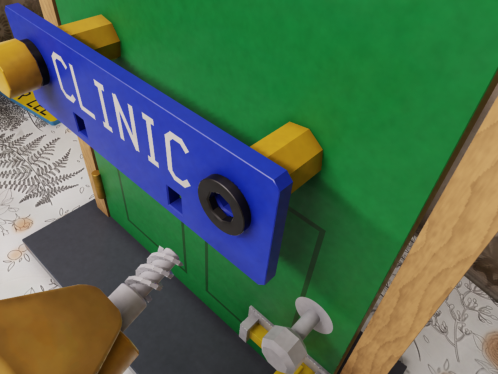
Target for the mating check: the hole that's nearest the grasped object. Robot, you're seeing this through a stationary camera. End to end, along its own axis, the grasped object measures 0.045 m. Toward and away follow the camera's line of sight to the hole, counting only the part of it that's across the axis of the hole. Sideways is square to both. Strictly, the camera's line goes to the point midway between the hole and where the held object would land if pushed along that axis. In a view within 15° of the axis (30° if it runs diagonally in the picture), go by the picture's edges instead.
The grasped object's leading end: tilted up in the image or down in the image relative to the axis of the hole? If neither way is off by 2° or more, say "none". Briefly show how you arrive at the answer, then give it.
Leading end at [173, 253]
20 mm back along its center line: [128, 301]
If it were straight, that would be at [120, 291]
The difference has a component of 12.0 px down in the image
At about 3.32 px/mm, that's 12.0 / 3.32 = 3.6 mm
Its back end leans asin(3.6 / 20) = 10° that way, so its leading end points up in the image
Answer: Up
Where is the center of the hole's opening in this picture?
[219, 208]
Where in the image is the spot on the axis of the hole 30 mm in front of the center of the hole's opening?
[152, 255]
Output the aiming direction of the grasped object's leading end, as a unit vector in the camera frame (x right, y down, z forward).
[0.59, -0.64, 0.50]
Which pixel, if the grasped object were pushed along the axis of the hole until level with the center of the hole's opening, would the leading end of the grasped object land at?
[225, 215]
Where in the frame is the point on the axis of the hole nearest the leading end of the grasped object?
[167, 245]
